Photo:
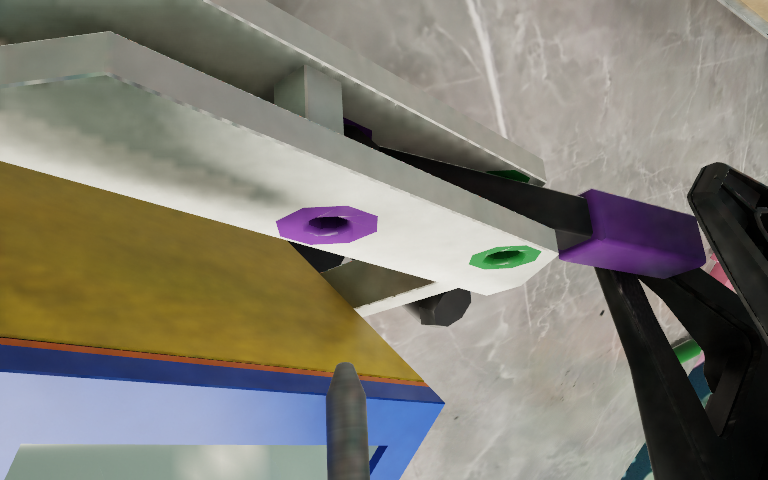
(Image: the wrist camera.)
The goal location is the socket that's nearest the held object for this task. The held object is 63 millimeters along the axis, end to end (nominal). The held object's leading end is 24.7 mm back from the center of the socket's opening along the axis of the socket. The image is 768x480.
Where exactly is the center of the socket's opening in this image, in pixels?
(327, 226)
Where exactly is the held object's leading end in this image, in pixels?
(344, 363)
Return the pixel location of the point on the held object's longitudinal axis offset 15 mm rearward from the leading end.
(348, 467)
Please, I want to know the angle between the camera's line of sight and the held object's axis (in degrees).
76 deg
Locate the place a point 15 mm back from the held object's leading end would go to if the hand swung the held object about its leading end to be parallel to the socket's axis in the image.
(349, 468)
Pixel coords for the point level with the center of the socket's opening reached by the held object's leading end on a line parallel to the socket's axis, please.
(337, 212)
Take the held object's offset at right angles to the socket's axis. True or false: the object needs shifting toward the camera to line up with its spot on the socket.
False
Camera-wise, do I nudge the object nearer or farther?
farther
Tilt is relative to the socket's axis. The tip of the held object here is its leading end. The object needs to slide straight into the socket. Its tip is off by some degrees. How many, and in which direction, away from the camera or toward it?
3 degrees, away from the camera.
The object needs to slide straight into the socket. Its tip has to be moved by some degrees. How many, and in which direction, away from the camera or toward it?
3 degrees, toward the camera.
